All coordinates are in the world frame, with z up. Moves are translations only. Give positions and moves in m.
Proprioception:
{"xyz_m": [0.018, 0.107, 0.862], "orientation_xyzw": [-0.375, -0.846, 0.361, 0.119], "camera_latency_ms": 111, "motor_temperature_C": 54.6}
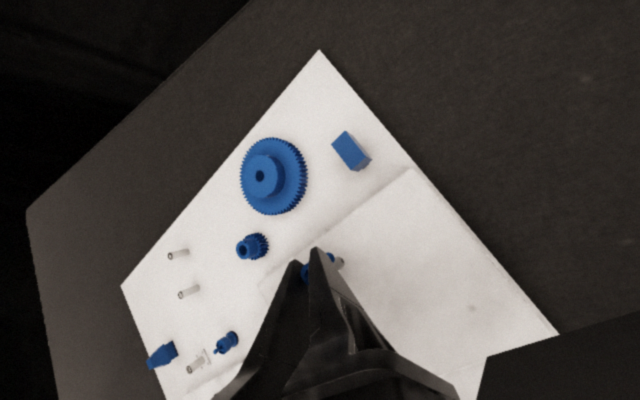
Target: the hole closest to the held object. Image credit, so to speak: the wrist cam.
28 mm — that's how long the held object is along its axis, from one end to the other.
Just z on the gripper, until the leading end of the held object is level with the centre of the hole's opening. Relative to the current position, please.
[0.000, 0.000, -0.009]
